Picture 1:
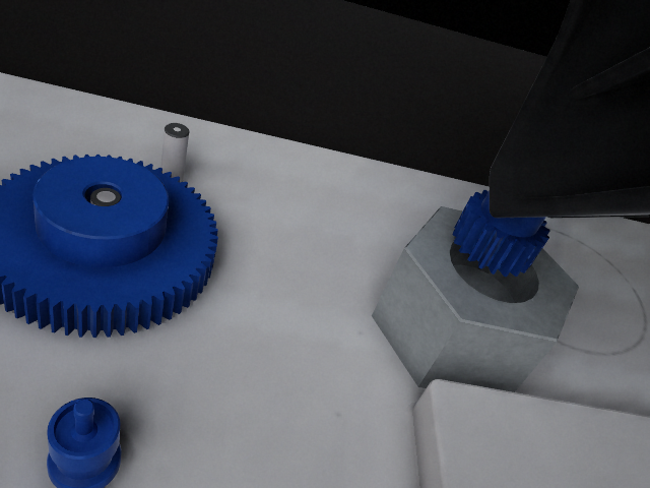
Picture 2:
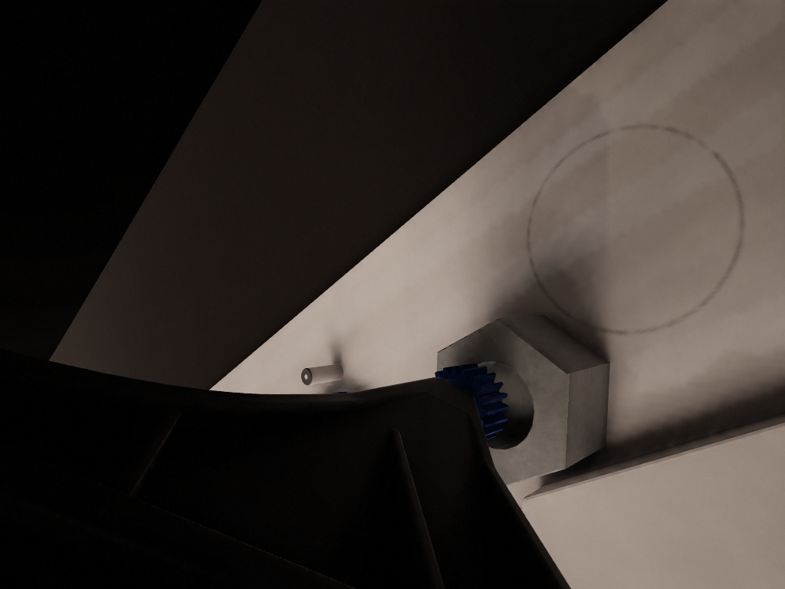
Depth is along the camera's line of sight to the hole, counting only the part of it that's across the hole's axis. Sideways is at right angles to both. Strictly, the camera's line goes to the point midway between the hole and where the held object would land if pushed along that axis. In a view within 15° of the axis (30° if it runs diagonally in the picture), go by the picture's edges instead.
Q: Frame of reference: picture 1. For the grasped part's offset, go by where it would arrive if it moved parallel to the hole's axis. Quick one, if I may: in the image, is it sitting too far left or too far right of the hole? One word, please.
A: left
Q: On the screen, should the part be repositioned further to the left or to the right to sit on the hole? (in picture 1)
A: It should be repositioned further to the right.
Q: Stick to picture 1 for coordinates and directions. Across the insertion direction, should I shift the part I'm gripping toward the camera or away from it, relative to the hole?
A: I should shift it toward the camera.
